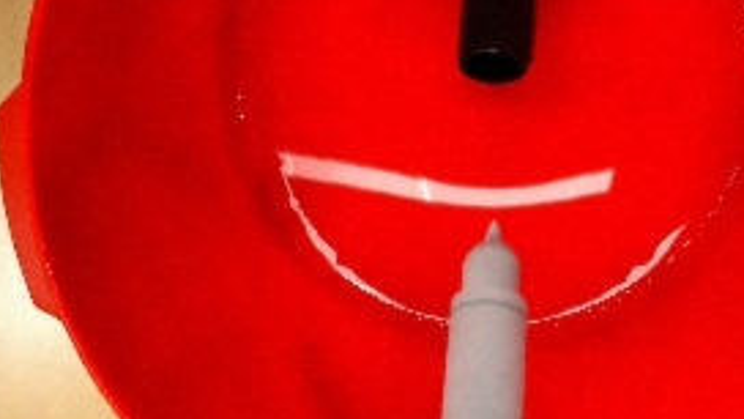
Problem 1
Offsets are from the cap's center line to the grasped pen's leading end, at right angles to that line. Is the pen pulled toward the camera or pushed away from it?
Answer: pulled
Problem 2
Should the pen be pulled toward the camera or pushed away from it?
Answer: pushed
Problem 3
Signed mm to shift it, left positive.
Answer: 2.0 mm
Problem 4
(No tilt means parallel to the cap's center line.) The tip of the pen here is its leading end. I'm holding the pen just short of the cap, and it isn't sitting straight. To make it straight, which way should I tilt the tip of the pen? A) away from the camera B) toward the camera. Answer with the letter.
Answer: B
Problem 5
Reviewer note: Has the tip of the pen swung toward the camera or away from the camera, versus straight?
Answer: The tip has swung 11° away from the camera.
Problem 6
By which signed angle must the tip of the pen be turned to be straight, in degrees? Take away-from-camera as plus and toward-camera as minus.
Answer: -11°
